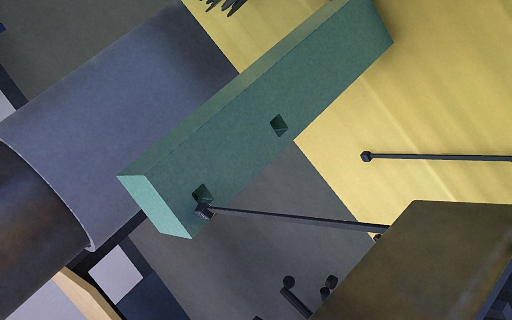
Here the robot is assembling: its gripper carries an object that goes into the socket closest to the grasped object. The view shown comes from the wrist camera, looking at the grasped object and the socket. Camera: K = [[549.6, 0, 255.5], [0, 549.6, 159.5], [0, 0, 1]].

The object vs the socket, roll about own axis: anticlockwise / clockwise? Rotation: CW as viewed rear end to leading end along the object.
anticlockwise
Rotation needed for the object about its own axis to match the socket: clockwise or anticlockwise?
clockwise
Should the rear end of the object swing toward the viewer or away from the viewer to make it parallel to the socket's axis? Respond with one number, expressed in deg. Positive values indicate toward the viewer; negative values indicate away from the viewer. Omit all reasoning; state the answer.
1
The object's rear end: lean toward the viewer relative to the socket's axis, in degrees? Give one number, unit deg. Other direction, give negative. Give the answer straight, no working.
-1
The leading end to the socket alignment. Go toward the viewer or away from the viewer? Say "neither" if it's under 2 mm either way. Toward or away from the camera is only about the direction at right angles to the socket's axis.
neither
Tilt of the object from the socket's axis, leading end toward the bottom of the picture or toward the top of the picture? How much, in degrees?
up, 1°
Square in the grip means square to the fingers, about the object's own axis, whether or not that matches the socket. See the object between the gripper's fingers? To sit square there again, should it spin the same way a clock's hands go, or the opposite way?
It should spin the same way as a clock's hands, by 16°.
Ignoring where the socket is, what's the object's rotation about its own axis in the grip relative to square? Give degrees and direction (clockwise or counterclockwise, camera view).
16° counterclockwise
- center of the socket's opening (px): [202, 196]
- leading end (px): [201, 210]
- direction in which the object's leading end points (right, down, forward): [-0.56, 0.02, 0.83]
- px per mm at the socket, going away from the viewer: 2.6
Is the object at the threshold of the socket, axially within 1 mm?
yes
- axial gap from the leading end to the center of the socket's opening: 0.5 mm
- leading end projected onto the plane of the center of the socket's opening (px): [200, 210]
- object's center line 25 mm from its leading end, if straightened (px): [240, 214]
